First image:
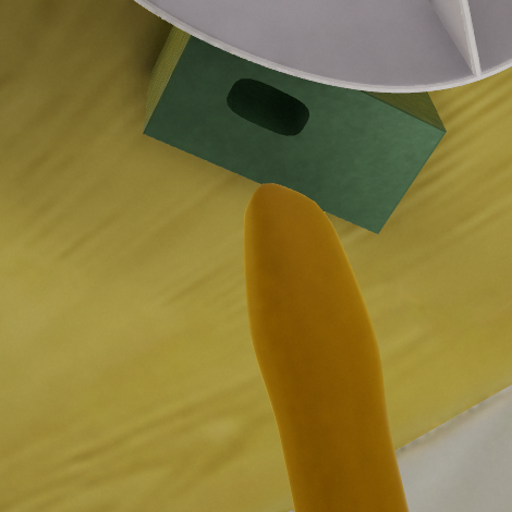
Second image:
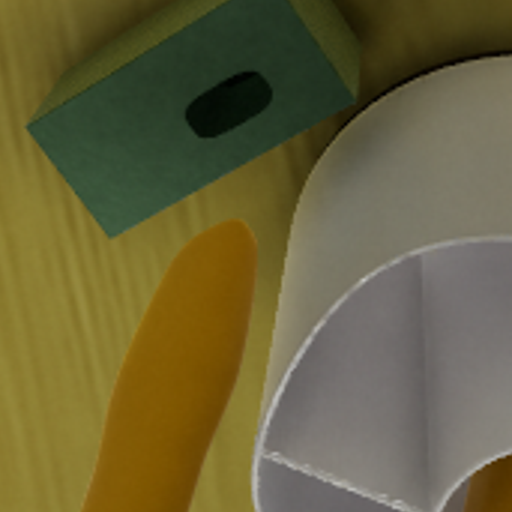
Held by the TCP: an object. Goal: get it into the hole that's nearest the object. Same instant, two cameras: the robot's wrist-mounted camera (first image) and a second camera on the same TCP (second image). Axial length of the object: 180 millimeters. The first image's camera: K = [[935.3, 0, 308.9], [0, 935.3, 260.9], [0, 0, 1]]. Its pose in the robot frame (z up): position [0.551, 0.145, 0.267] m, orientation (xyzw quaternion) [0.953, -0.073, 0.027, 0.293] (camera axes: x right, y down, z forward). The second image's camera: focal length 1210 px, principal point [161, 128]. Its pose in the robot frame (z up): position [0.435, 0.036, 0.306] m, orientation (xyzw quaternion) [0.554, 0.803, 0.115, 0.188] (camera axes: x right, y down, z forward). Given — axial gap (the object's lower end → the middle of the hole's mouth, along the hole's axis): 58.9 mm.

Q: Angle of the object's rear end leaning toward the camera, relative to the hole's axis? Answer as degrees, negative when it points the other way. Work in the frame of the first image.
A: -0.8

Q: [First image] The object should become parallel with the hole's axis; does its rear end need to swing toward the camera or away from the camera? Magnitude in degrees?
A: 0.8° toward
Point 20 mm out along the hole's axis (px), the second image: [217, 138]

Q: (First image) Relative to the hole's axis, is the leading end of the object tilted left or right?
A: Left

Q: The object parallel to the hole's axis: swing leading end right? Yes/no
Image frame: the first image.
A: Yes
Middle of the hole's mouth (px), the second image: [228, 105]
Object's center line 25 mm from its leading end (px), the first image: [298, 264]
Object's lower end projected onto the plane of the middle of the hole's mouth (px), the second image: [253, 118]
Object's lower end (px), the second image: [221, 234]
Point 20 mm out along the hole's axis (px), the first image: [273, 141]
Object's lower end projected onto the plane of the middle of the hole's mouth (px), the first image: [267, 83]

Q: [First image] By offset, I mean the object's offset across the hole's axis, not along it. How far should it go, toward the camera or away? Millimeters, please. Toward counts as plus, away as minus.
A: -6.7 mm

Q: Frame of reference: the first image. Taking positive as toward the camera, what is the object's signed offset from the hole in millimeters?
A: +6.7 mm
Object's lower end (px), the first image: [283, 196]
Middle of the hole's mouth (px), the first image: [268, 107]
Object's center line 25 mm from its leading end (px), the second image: [199, 304]
